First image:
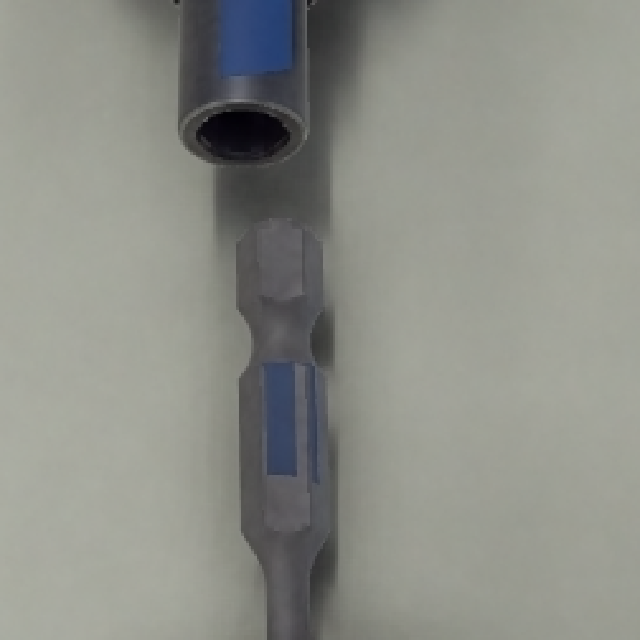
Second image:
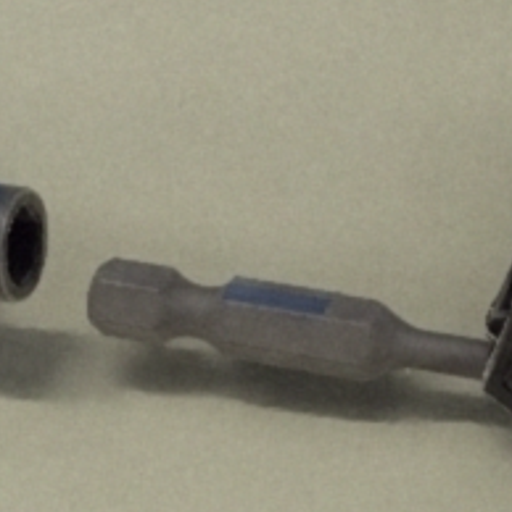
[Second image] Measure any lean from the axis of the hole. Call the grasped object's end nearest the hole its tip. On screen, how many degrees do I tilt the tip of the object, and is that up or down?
3°, down
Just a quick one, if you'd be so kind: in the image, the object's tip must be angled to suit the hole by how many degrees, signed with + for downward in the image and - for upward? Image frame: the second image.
+3°
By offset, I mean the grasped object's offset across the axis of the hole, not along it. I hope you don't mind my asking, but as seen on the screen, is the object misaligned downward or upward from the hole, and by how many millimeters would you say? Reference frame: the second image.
Downward, 3.6 mm
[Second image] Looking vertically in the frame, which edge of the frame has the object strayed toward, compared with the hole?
The bottom edge
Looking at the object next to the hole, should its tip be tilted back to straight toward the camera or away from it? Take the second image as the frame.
Its tip should be tilted back away from the camera.
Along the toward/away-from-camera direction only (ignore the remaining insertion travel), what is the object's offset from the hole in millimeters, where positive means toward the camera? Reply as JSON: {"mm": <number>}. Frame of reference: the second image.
{"mm": -6.6}
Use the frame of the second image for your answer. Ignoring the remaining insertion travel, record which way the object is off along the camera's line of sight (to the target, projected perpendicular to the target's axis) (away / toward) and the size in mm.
Away, 6.6 mm
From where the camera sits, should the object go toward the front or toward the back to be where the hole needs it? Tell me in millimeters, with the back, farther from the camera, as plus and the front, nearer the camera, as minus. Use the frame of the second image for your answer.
-6.6 mm
